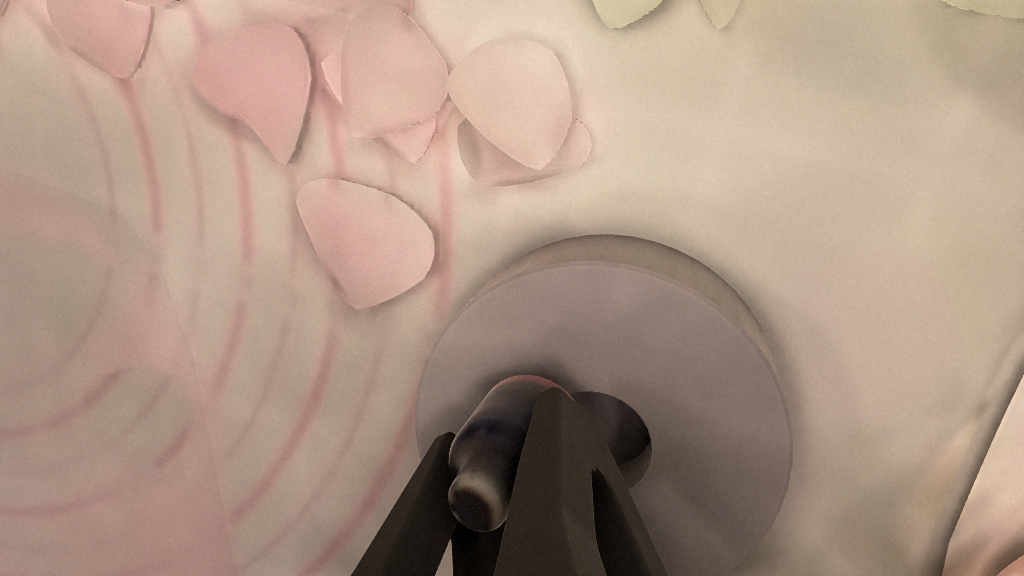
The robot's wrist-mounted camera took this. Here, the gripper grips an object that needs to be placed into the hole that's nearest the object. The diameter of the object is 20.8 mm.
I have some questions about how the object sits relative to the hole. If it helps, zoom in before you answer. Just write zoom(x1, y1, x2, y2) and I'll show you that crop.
zoom(380, 200, 750, 570)
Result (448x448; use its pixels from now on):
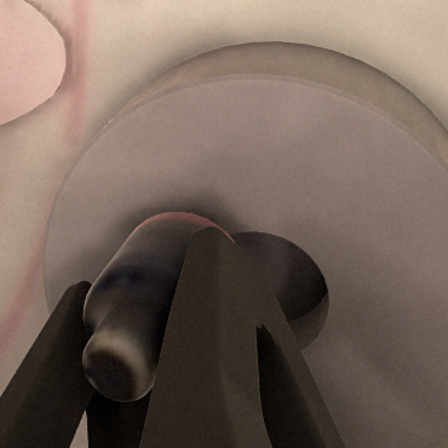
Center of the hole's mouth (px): [257, 297]
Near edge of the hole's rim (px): [280, 236]
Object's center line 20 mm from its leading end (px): [143, 330]
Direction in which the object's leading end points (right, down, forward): [0.30, -0.21, 0.93]
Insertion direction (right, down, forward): [0.23, -0.27, 0.94]
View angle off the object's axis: 28 degrees
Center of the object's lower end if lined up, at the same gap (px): [253, 309]
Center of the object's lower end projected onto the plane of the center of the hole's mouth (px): [189, 262]

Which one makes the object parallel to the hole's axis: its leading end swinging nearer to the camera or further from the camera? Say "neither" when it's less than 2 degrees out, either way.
neither

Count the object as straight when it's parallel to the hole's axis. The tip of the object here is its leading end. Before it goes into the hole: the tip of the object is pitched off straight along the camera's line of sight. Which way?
Away from the lens

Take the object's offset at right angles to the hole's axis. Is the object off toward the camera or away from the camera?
toward the camera

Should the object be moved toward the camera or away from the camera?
away from the camera
